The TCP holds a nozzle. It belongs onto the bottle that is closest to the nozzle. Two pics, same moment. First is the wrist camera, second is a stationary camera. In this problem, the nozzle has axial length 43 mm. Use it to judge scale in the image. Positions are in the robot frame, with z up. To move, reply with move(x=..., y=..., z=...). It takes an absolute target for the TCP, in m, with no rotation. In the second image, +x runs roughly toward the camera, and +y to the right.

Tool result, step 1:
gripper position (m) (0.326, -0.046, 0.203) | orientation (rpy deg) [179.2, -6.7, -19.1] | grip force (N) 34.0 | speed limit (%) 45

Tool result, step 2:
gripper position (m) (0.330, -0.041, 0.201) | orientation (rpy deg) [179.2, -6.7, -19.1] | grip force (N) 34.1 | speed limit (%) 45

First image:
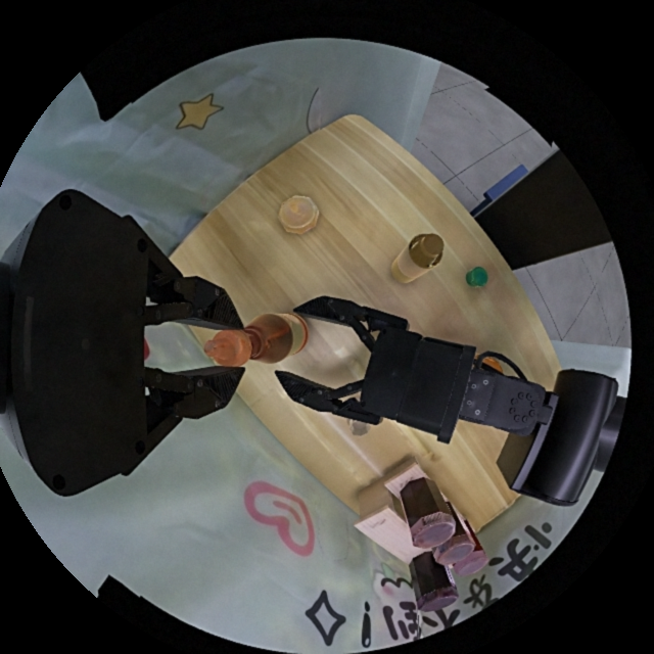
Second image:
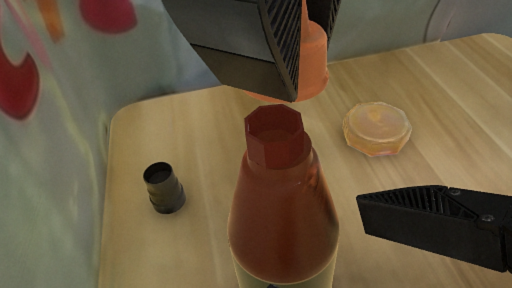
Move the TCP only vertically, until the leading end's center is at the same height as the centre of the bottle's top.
move(x=0.330, y=-0.041, z=0.179)
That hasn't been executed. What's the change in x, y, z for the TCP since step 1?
(0.004, 0.005, -0.002)
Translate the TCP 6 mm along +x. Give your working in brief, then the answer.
Now at (0.330, -0.041, 0.201)
Move by (0.006, 0.000, 0.000)
x: 0.330 + 0.006 = 0.336
y: -0.041 + 0.000 = -0.041
z: 0.201 + 0.000 = 0.201
Answer: move(x=0.336, y=-0.041, z=0.201)
